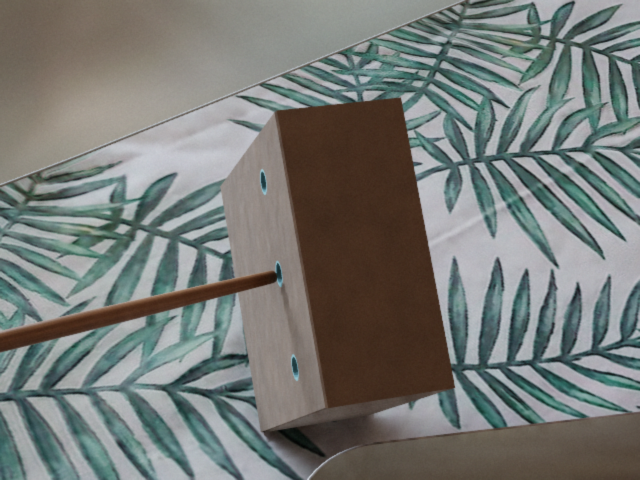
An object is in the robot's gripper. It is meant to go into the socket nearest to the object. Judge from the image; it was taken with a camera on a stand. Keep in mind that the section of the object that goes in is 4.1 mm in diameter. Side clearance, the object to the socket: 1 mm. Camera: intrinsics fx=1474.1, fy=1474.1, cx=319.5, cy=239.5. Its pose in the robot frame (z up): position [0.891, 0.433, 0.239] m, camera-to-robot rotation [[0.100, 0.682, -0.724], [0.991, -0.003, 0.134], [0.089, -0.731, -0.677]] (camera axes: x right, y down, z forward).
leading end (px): (275, 275)
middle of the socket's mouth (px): (279, 273)
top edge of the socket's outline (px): (277, 263)
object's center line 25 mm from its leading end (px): (194, 295)
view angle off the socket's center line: 77 degrees
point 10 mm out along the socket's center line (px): (244, 278)
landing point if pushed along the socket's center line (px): (279, 275)
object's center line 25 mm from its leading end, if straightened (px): (188, 287)
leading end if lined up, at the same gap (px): (275, 274)
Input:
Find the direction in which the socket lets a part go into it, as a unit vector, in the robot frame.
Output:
[-0.18, 0.98, 0.00]
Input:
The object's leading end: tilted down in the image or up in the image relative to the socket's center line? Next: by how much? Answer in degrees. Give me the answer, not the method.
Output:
5 degrees up
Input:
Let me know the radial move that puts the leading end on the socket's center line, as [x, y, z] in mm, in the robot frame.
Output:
[-0.4, -0.1, 0.2]
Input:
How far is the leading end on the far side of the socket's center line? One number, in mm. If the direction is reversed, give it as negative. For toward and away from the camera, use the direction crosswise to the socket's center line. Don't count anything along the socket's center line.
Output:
-0.2
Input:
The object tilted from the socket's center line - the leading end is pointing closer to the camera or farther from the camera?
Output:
farther
